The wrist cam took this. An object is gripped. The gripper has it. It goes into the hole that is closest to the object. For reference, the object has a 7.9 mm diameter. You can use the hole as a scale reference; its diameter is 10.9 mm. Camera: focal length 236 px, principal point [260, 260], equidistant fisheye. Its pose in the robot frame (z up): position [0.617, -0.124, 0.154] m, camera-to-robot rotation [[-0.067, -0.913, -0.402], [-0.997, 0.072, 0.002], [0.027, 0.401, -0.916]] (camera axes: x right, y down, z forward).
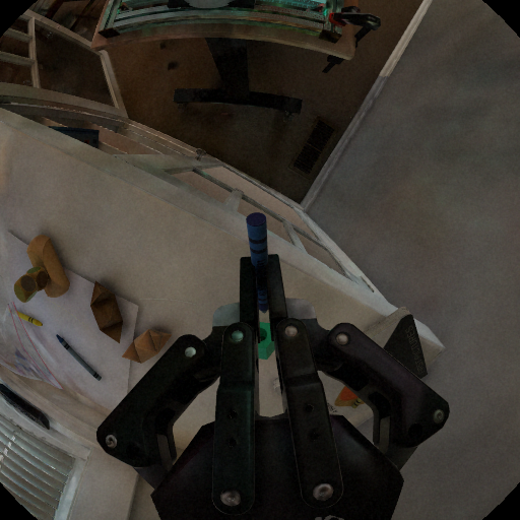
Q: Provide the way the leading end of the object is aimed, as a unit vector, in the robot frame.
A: [-0.87, -0.01, -0.49]

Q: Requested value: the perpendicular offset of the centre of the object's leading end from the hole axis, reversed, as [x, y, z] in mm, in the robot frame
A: [-4.4, 4.5, 7.3]

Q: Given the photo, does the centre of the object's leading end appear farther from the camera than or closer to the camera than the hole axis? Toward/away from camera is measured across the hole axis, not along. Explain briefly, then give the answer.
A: Leading end at [264, 311], hole at [260, 334]
Gap along the axis ≈ 24.5 mm
Pushed straight in, it lands at [265, 323]
Its miss has a component of 10.1 px farther from the camera
Scale that way ≈ 1.21 px/mm
Offset = 10.1 / 1.21 = 8.3 mm
Answer: farther

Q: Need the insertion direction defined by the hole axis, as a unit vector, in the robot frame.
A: [-0.86, 0.00, -0.51]

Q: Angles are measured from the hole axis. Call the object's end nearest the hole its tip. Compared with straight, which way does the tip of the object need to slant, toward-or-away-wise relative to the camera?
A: Away from the camera

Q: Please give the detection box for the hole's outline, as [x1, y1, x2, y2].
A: [252, 327, 267, 341]

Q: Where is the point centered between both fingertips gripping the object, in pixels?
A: [260, 268]

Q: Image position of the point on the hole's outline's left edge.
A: [252, 335]

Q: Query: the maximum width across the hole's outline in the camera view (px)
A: 14 px

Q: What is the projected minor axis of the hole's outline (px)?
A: 13 px

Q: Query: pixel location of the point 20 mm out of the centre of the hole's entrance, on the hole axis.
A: [258, 326]

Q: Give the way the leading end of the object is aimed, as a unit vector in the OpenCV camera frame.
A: [0.05, 0.60, 0.80]
